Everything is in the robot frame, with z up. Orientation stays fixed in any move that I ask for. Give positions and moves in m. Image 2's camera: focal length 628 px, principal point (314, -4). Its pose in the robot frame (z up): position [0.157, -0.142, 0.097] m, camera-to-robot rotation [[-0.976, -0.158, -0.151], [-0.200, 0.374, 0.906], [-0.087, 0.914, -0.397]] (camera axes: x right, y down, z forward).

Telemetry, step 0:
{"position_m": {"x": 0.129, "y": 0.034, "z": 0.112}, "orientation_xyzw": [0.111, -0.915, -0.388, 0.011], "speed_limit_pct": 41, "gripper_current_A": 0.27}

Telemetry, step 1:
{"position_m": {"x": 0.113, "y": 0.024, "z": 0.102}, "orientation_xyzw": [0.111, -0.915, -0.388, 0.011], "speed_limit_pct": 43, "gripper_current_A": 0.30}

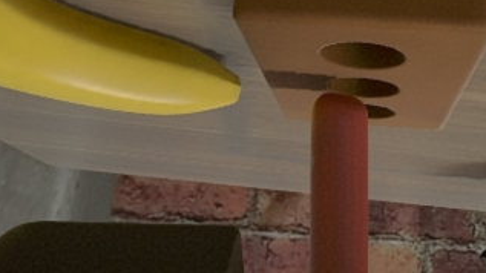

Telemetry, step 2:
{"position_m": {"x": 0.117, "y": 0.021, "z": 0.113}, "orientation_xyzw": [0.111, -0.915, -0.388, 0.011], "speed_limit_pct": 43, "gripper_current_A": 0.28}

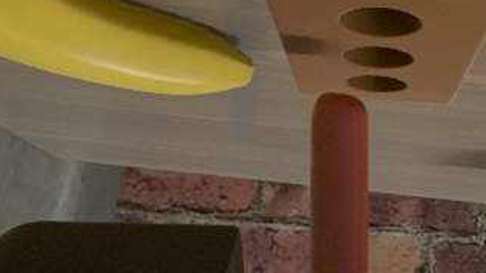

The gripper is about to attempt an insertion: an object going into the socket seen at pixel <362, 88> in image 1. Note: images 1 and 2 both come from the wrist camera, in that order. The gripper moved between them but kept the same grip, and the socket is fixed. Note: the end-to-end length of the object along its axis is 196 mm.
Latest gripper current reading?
0.28 A
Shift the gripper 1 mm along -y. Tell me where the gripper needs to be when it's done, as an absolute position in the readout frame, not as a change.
{"x": 0.117, "y": 0.020, "z": 0.113}
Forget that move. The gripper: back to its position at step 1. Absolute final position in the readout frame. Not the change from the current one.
{"x": 0.113, "y": 0.024, "z": 0.102}
